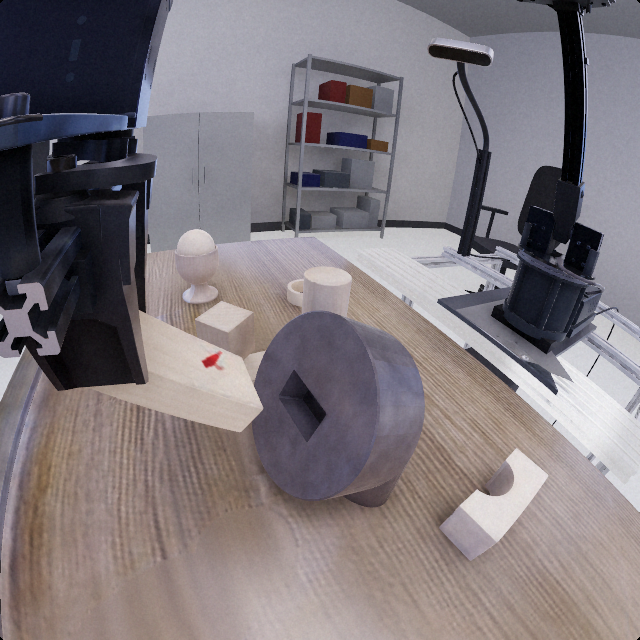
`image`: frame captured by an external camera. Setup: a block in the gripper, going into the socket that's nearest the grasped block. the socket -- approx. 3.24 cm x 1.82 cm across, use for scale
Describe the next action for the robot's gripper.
Tilt the block's tail end 9° down in the image and 9° farther from the camera, pivoting on its leading end. Roll it 5° counterclockwise, as seen from its tail end. Shift the block 2.3 mm down in the image and 2.2 mm farther from the camera. Then guide it straight in.
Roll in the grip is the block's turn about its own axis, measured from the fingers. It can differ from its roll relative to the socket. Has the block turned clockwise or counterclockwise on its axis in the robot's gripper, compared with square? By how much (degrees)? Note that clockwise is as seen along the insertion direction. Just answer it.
1° counterclockwise
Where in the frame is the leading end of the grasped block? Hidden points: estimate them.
(241, 393)
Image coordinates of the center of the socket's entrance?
(300, 404)
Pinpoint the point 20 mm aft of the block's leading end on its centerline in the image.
(200, 379)
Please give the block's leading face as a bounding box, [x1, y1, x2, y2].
[222, 356, 264, 433]
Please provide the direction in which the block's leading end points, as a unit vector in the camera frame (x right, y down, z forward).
[0.60, 0.39, 0.69]
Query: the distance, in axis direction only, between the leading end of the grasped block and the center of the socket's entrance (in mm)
32.5
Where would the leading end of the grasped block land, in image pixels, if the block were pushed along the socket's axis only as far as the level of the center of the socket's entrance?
(303, 399)
